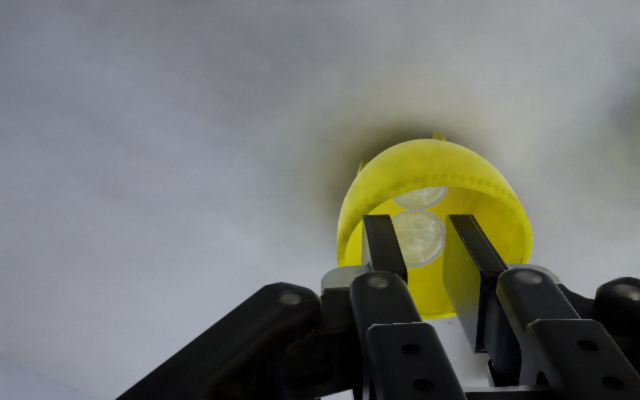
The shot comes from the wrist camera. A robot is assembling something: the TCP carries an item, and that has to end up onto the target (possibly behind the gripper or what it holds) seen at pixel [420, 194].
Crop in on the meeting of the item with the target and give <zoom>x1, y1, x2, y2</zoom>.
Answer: <zoom>320, 110, 500, 290</zoom>
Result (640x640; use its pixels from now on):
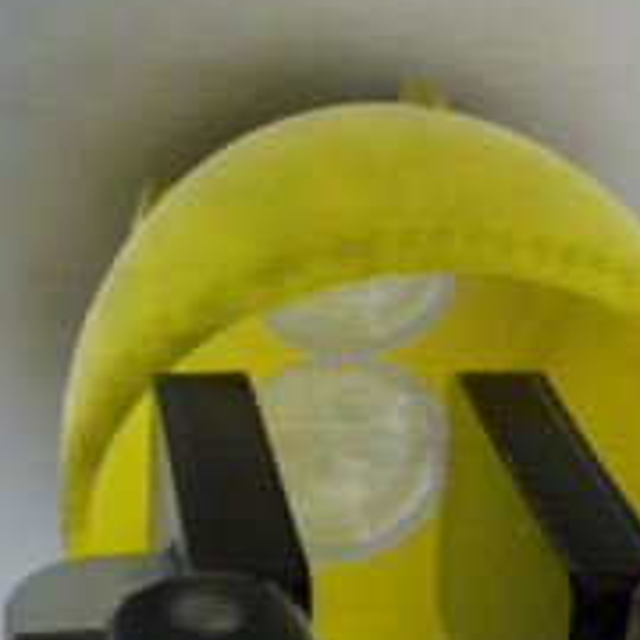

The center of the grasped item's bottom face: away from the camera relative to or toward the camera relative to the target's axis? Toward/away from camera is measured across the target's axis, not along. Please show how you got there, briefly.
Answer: Leading end at (326, 438), target at (357, 300)
Gap along the axis ≈ 25.5 mm
Pushed straight on, it lands at (290, 248)
Its miss has a component of 64.0 px toward the camera
Scale that way ≈ 8.6 px/mm
Offset = 64.0 / 8.6 = 7.4 mm
Answer: toward
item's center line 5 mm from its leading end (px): (336, 480)
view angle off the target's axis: 40°
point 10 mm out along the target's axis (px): (373, 371)
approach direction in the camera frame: [-0.01, -0.63, 0.78]
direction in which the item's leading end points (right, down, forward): [-0.03, -0.61, 0.79]
